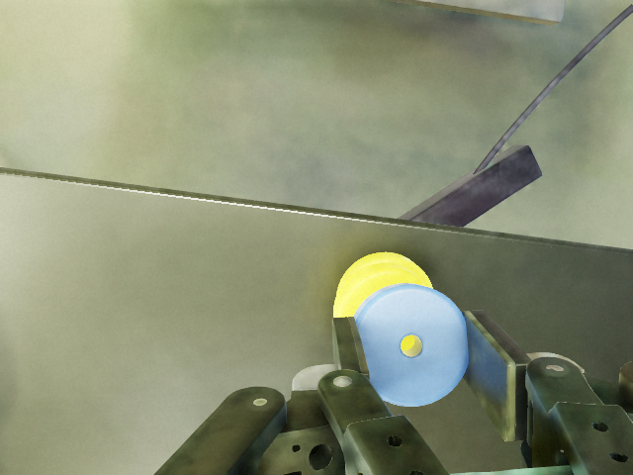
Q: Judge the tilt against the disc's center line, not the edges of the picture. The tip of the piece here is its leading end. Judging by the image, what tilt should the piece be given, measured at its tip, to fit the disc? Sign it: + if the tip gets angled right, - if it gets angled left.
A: -5°

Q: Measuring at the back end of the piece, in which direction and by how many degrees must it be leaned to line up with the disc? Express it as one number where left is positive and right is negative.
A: -5°

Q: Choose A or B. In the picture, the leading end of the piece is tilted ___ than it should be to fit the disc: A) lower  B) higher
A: A

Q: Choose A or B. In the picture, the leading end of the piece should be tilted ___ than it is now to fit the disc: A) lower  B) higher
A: B

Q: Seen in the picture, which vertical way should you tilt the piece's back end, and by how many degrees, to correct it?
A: Down, 13°
